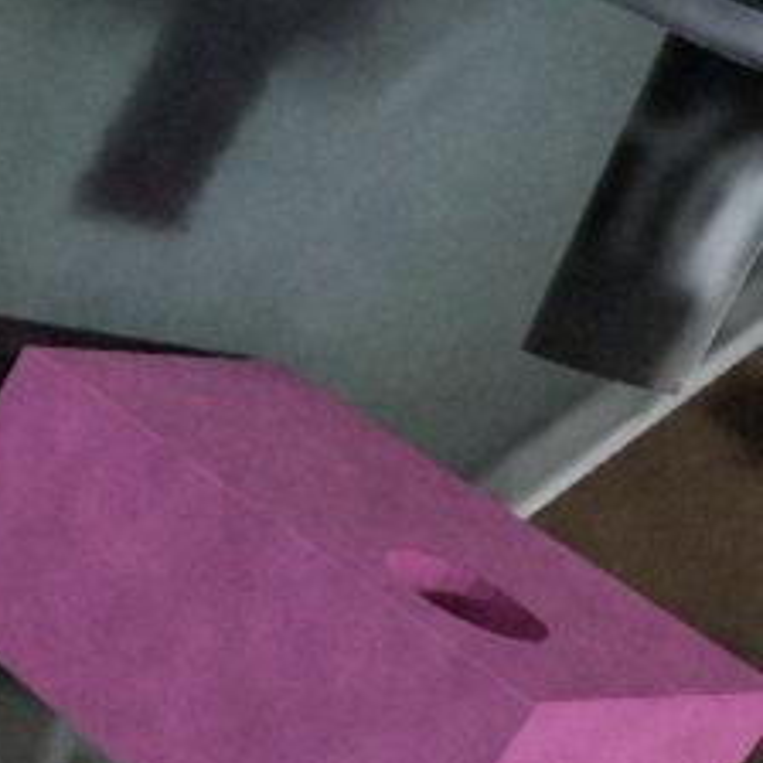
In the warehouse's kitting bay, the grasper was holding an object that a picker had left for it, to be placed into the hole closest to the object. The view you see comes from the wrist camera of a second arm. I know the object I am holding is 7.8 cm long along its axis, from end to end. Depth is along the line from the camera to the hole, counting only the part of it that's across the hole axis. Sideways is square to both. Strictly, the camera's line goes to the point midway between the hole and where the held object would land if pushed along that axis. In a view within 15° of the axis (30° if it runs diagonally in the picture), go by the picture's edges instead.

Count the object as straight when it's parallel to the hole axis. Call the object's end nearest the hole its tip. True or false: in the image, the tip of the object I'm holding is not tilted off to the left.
True
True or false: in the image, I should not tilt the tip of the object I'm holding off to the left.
False
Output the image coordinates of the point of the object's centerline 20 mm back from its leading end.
(681, 202)
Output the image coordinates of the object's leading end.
(598, 372)
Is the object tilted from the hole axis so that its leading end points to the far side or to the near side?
near side
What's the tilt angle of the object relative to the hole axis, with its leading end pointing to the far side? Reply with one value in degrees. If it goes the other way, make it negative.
-7
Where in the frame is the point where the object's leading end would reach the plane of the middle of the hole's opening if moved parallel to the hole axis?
(451, 591)
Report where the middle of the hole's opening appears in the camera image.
(466, 595)
